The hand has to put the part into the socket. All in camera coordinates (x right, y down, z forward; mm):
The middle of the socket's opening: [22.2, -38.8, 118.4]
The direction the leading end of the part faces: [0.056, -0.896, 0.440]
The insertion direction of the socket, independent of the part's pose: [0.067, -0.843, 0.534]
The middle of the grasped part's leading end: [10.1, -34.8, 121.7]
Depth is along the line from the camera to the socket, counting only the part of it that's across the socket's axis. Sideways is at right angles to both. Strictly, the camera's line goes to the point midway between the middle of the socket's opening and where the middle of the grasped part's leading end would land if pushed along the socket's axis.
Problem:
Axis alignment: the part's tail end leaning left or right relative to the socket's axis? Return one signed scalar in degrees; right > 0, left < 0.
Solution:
0
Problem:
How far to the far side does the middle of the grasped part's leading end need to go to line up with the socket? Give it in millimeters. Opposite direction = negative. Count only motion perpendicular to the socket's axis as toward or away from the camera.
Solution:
-3.5
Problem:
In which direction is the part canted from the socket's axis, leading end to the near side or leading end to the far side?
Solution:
near side
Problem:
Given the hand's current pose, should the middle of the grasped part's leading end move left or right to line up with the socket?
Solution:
right
